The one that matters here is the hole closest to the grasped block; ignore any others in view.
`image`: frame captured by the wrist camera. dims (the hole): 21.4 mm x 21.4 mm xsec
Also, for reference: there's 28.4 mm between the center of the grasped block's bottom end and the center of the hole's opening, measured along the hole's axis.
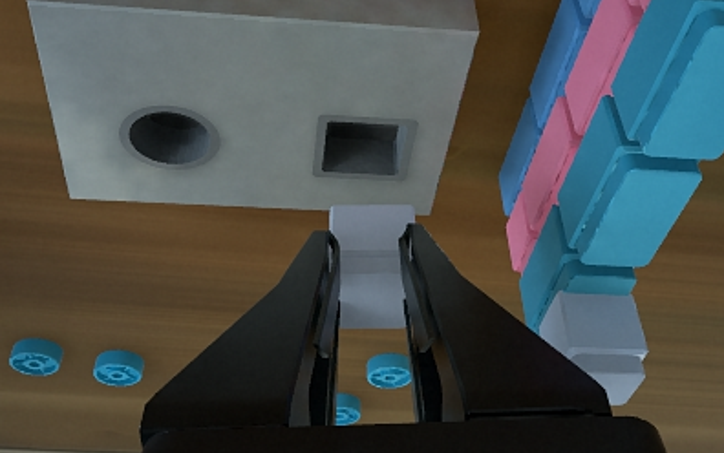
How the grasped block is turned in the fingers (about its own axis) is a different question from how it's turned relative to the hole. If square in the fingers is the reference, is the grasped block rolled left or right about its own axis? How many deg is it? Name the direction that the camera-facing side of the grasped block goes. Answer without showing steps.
Right, 2°
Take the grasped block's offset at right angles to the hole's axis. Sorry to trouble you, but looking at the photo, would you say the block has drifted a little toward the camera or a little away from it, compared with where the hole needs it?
toward
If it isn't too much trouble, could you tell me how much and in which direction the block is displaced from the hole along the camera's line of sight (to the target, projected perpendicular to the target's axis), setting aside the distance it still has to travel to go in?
1.7 mm toward the camera
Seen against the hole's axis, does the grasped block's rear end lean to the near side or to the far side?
Near side
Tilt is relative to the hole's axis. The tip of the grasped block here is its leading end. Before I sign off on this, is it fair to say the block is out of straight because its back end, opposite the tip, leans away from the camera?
No
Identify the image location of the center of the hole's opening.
[363, 149]
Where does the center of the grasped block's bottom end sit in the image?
[371, 236]
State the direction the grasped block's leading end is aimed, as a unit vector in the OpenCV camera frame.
[-0.03, -0.46, 0.89]
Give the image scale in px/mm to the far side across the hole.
2.4
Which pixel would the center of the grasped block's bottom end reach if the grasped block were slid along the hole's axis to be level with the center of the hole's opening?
[369, 145]
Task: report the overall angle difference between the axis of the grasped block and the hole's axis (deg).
14°
